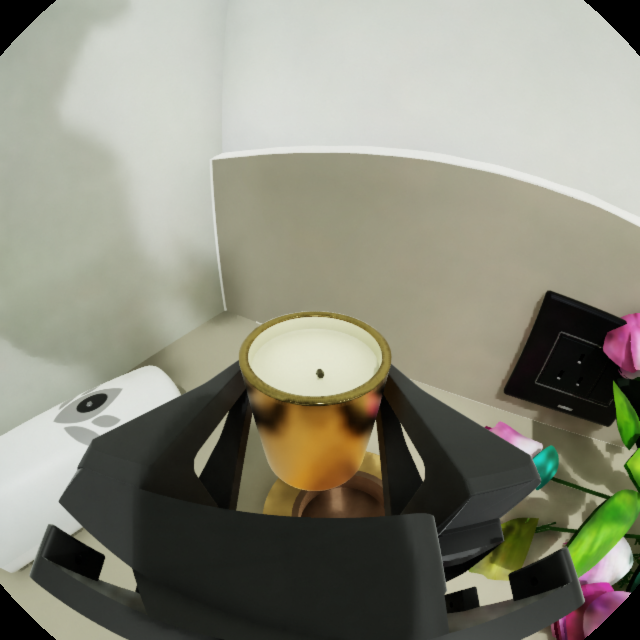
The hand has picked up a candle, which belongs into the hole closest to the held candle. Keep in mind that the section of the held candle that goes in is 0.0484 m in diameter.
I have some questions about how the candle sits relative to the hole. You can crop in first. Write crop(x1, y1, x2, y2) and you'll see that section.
crop(120, 260, 490, 630)
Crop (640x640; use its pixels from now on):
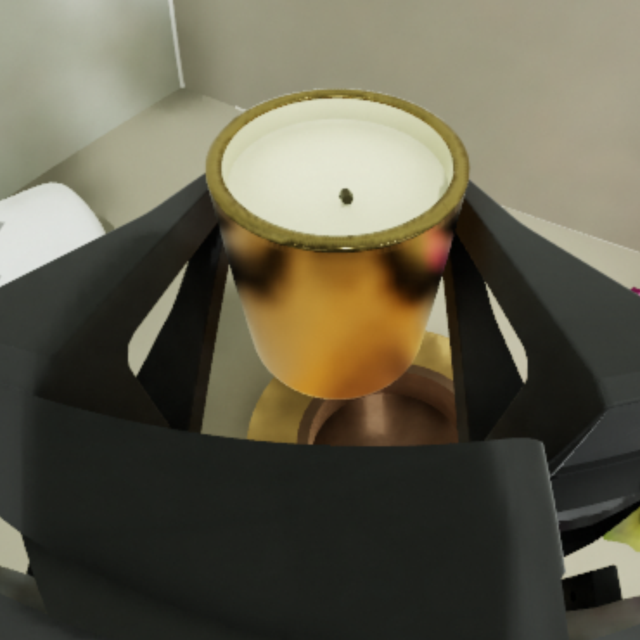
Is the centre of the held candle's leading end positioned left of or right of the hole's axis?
left
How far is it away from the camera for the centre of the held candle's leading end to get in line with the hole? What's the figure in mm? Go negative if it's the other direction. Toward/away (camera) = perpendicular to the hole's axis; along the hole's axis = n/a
-22.0
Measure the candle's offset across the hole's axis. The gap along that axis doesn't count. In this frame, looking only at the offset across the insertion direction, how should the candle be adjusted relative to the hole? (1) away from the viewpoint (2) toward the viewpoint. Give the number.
2
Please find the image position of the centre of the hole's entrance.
(394, 442)
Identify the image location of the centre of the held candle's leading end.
(337, 329)
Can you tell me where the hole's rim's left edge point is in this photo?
(309, 431)
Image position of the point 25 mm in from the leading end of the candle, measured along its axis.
(337, 273)
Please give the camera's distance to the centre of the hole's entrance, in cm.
15.8 cm
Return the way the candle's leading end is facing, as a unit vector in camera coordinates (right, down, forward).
[-0.01, 0.86, 0.51]
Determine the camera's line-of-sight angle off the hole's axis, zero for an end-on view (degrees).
20.3
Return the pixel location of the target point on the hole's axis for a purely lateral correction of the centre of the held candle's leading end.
(406, 407)
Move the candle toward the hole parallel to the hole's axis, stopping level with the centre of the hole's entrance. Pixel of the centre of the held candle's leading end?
(336, 373)
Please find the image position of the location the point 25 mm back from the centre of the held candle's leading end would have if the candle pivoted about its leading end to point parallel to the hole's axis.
(338, 275)
